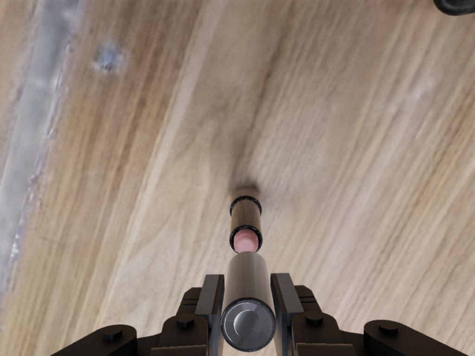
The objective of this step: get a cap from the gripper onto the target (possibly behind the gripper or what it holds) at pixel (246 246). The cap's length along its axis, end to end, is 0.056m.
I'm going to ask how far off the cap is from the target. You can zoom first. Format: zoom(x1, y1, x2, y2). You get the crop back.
zoom(200, 220, 320, 340)
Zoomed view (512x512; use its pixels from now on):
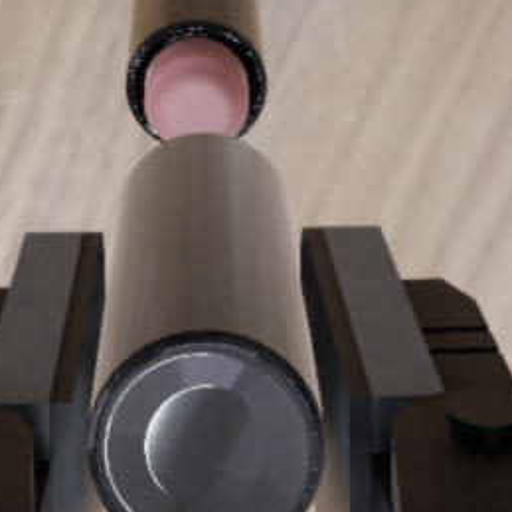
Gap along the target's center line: 5.1 mm
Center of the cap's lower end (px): [204, 217]
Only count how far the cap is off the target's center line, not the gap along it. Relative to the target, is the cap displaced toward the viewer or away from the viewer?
Away from the viewer
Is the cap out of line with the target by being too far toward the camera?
No
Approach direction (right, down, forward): [0.02, -0.27, 0.96]
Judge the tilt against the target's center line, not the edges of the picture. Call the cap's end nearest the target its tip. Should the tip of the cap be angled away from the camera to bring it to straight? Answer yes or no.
no
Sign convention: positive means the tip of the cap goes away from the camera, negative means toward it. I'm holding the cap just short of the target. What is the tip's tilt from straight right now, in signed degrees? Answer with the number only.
11
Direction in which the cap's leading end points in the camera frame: [0.02, -0.08, 1.00]
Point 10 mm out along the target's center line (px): [196, 156]
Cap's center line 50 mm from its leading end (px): [206, 416]
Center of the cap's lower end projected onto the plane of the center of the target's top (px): [204, 195]
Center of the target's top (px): [196, 114]
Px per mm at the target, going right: 9.2
